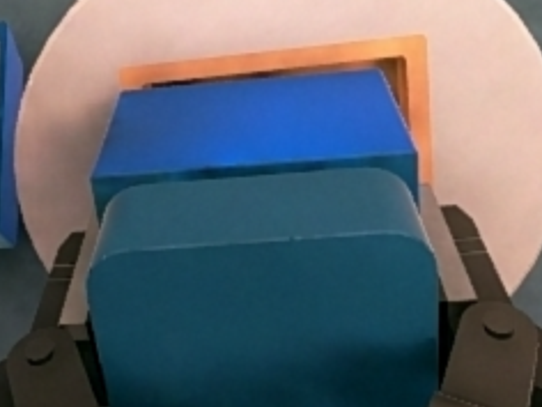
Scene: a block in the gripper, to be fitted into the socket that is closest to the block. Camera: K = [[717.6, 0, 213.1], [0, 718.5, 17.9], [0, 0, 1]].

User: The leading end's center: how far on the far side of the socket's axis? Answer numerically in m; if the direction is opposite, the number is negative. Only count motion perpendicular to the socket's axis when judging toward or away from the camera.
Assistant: 0.0004
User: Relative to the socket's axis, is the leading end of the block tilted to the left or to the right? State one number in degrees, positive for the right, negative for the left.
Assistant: 0
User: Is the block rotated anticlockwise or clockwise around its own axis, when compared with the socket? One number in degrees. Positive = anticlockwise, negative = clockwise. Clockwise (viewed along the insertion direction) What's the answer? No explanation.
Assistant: -1
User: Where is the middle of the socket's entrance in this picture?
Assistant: [285, 185]
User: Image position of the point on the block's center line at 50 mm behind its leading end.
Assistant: [267, 346]
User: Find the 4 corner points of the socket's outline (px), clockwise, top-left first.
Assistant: [140, 84], [406, 55], [417, 277], [179, 297]
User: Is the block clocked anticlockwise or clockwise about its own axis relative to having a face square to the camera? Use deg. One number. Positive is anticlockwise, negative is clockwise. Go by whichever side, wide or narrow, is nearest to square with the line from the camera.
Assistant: 3
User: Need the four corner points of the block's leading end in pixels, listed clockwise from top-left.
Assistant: [118, 90], [382, 67], [389, 284], [154, 299]
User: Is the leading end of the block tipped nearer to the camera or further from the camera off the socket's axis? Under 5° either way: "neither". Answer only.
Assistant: neither
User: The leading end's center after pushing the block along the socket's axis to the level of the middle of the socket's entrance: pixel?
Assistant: [260, 187]
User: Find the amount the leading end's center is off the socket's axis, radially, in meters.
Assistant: 0.0063 m
